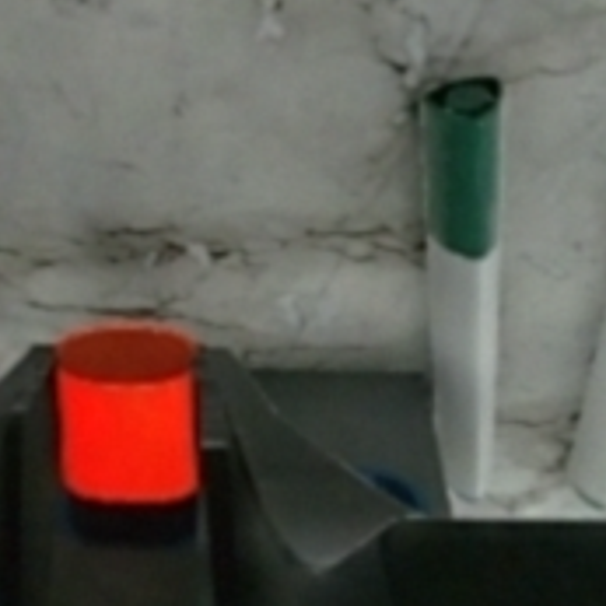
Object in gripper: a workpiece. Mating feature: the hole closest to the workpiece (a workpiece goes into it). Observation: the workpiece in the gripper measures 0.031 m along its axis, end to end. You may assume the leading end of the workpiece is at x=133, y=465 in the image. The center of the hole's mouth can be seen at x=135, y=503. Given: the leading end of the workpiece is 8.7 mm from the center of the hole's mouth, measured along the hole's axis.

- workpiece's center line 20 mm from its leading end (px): x=129, y=395
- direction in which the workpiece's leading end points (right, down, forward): [0.03, 0.76, 0.65]
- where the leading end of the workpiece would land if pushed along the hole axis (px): x=135, y=488
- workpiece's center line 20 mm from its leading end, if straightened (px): x=128, y=406

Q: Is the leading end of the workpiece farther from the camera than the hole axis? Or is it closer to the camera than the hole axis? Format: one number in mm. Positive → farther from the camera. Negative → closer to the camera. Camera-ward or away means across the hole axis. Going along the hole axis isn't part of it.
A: 3.5

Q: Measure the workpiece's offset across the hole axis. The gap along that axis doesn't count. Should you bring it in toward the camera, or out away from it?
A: In toward the camera

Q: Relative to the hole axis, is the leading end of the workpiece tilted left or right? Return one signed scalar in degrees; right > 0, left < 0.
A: -1

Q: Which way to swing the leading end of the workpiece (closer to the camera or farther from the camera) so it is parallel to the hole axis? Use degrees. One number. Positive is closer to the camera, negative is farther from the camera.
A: -7

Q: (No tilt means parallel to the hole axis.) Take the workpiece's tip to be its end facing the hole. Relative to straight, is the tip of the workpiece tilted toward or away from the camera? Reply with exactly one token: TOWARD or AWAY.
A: TOWARD
